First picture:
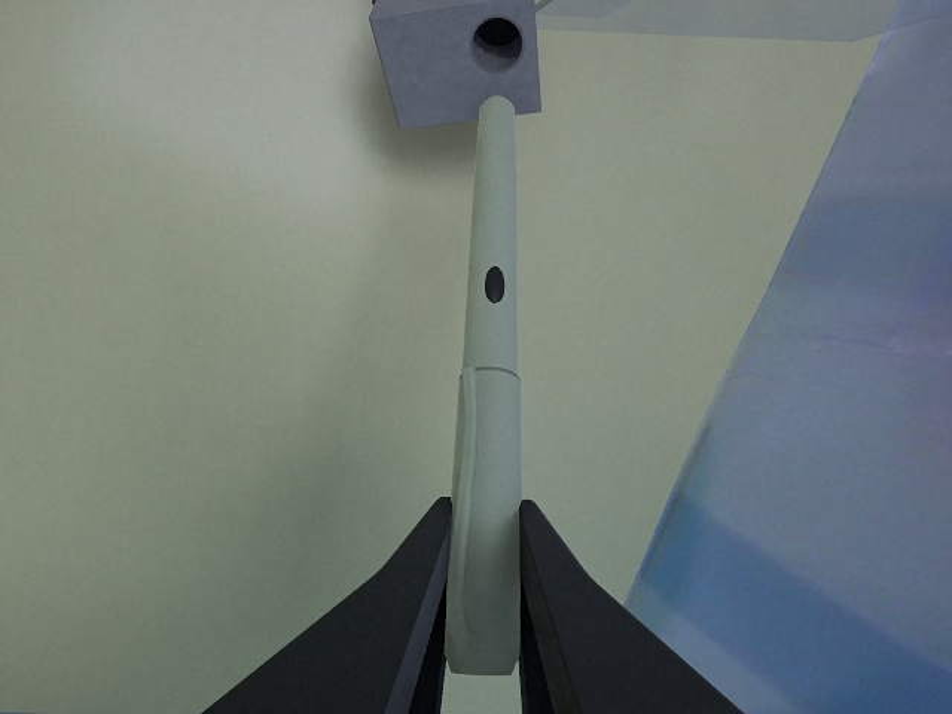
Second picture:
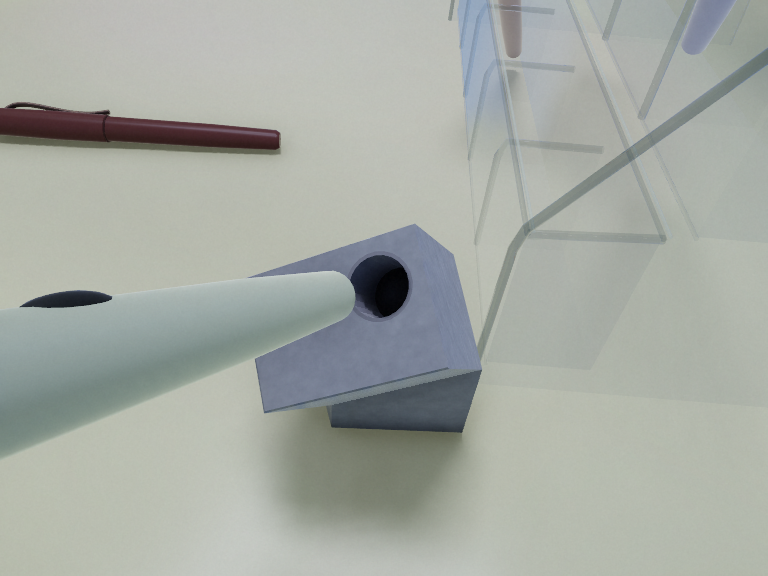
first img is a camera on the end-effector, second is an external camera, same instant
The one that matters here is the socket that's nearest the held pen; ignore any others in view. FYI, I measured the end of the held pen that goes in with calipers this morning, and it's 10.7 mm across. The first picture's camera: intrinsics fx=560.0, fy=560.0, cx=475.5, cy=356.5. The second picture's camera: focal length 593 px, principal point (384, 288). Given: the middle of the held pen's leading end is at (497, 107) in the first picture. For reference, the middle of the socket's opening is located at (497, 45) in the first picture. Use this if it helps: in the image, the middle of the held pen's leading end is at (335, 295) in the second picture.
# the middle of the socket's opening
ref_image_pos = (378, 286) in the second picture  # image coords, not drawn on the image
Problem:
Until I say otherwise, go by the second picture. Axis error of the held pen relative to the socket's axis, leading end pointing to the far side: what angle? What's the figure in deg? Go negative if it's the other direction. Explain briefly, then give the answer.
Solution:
Leading end at (335, 295)
50 mm back along its center line: (169, 337)
If it were straight, that would be at (160, 244)
The difference has a component of 31.8 px to the near side
At about 6.84 px/mm, that's 31.8 / 6.84 = 4.6 mm
Its tail end leans asin(4.6 / 50) = 5° that way, so its leading end points to the far side
Answer: 5
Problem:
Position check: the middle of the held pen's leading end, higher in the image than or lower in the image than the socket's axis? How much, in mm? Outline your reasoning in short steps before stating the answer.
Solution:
Leading end at (335, 295), socket at (378, 286)
Gap along the axis ≈ 27.5 mm
Pushed straight in, it lands at (383, 309)
Its miss has a component of 20.2 px toward the bottom of the picture
Scale that way ≈ 4.15 px/mm
Offset = 20.2 / 4.15 = 4.9 mm
Answer: lower, 4.9 mm
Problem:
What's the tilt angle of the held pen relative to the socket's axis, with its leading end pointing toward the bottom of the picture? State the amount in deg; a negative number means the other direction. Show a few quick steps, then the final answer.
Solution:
Leading end at (335, 295)
50 mm back along its center line: (169, 337)
If it were straight, that would be at (160, 244)
The difference has a component of 84.5 px toward the bottom of the picture
At about 8.5 px/mm, that's 84.5 / 8.5 = 9.9 mm
Its tail end leans asin(9.9 / 50) = 11° that way, so its leading end points toward the top of the picture
Answer: -11
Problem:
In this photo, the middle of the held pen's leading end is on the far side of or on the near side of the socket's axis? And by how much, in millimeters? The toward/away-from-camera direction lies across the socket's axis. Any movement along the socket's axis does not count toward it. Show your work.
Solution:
The second picture: leading end at (335, 295), socket at (378, 286)
The first picture: leading end at (497, 107), socket at (497, 45)
Let g be the gap along the axis, d the offset away from the second picture's camera, and s the offset downward in the second picture
s ≈ 4.9 mm
In the second picture it looks 7.3 mm out along the axis: 0.37 g + 0.93 d - 0.04 s = 7.3
In the first picture it looks 15.4 mm out along the axis: 0.37 g - 0.37 d + 0.85 s = 15.4
Solving: g = 27.5 mm, d = -2.9 mm
Answer: near side, 2.9 mm
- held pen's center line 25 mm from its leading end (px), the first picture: (495, 173)
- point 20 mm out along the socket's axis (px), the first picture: (495, 74)
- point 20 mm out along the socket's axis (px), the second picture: (345, 273)
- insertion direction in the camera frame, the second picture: [0.34, 0.13, 0.93]
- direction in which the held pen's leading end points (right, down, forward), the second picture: [0.31, -0.09, 0.95]
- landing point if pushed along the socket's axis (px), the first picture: (498, 64)
